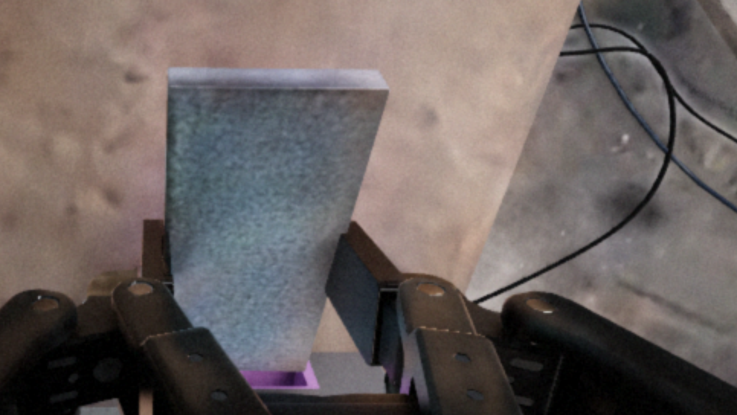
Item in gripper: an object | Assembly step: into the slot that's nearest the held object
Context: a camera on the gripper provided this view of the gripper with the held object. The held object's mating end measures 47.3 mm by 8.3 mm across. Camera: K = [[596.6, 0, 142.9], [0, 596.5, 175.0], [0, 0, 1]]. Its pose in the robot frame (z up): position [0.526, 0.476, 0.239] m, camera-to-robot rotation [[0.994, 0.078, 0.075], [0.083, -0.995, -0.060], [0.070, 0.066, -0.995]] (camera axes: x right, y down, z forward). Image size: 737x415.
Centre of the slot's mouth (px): (230, 373)
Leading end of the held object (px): (231, 360)
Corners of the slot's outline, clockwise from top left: (154, 361), (298, 361), (308, 386), (157, 386)
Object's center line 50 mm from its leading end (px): (249, 259)
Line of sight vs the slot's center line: 45°
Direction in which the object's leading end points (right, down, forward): [0.00, 0.76, 0.65]
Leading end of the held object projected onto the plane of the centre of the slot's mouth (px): (229, 374)
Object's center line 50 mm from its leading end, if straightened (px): (251, 234)
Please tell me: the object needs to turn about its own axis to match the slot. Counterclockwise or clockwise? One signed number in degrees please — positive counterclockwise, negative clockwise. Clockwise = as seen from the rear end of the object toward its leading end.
+2
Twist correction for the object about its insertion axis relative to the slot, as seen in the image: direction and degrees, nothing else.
counterclockwise 2°
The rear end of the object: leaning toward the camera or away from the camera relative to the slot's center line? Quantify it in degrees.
Toward, 13°
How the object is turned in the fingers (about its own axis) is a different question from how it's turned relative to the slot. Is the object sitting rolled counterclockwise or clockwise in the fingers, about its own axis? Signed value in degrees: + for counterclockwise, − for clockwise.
0
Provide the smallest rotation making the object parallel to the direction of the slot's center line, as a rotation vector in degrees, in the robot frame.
[-12, 1, -3]
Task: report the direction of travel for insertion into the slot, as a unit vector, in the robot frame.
[0.06, -0.91, -0.41]
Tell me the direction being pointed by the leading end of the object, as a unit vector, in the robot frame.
[0.11, -0.80, -0.59]
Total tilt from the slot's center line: 13°
